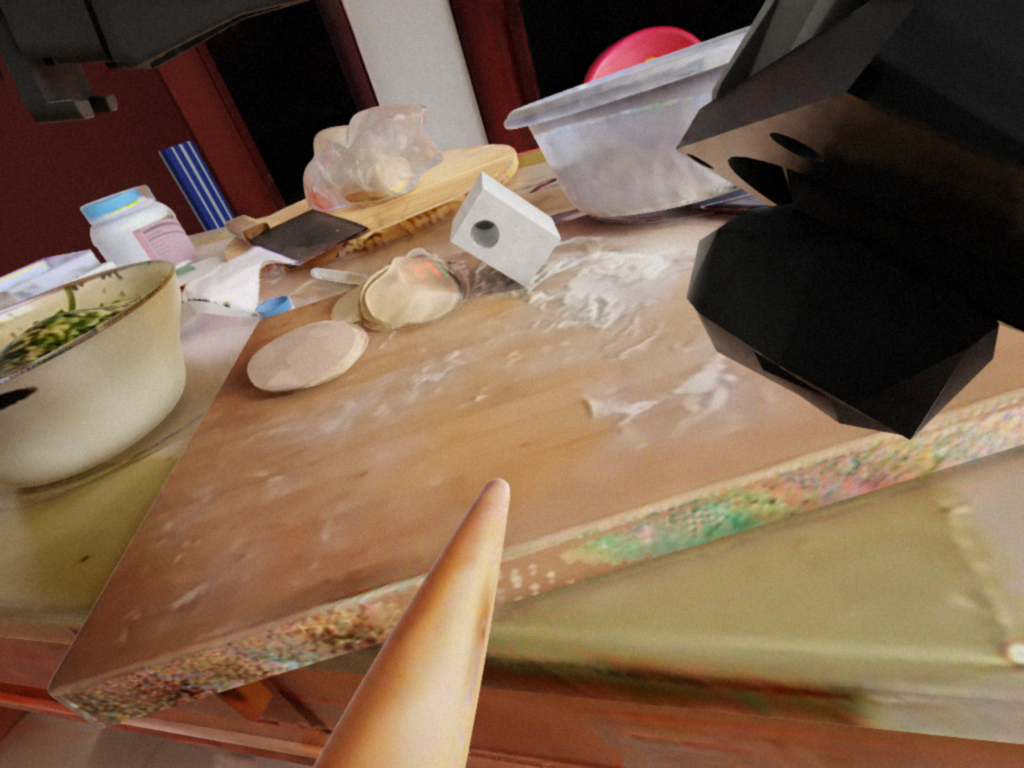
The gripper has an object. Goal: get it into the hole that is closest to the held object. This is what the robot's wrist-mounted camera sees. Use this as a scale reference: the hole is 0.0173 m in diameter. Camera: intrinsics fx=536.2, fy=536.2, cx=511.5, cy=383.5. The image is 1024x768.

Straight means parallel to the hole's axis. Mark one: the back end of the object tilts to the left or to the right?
left
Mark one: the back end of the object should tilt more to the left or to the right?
right
